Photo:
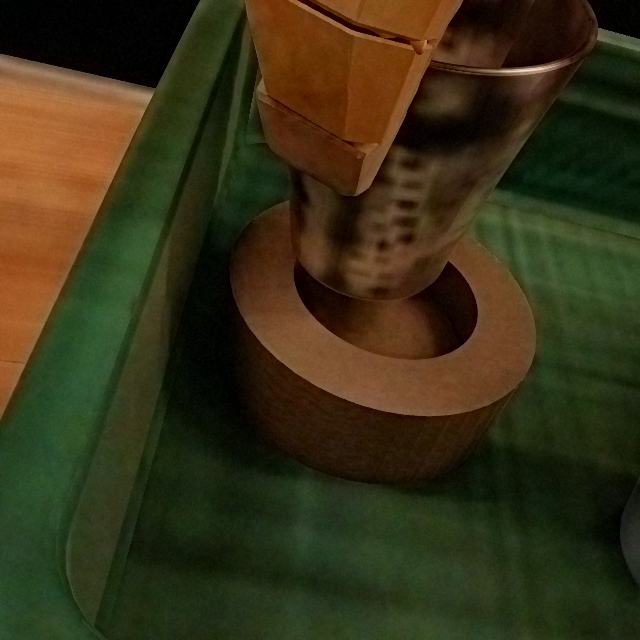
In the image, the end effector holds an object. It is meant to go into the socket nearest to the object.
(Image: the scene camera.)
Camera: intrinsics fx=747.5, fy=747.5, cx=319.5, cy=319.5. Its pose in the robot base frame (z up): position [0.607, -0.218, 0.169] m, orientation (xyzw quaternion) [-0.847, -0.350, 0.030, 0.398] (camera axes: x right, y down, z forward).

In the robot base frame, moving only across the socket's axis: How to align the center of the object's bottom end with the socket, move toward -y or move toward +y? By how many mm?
-y, 4.1 mm

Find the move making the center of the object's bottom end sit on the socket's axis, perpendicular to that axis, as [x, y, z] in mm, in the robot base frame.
[12.0, -4.1, 0.0]

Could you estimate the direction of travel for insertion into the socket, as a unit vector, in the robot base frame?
[0.00, 0.00, -1.00]

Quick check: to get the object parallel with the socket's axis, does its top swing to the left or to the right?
Right

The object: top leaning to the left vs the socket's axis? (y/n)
Yes

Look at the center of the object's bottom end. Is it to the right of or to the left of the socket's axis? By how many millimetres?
Left, 9.5 mm

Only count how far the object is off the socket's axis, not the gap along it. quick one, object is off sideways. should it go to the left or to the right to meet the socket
to the right

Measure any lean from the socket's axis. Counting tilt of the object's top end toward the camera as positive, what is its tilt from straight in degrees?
4°

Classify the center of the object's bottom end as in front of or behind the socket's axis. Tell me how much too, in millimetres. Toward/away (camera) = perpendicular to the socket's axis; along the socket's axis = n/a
Behind, 8.5 mm

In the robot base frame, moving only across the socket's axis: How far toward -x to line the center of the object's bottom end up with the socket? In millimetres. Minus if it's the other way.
-12.0

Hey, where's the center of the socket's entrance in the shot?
(387,287)

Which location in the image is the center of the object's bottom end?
(366,249)

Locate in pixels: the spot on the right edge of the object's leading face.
(439,272)

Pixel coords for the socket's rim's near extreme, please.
(365,350)

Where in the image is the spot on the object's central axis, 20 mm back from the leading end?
(380,194)

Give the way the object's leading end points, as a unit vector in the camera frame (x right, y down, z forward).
[-0.15, 0.67, 0.73]

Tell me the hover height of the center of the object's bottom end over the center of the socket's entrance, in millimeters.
3.9 mm

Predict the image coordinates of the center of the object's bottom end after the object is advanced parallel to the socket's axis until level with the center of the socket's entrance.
(362,259)

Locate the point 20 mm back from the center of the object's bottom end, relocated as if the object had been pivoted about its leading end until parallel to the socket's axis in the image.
(386,193)
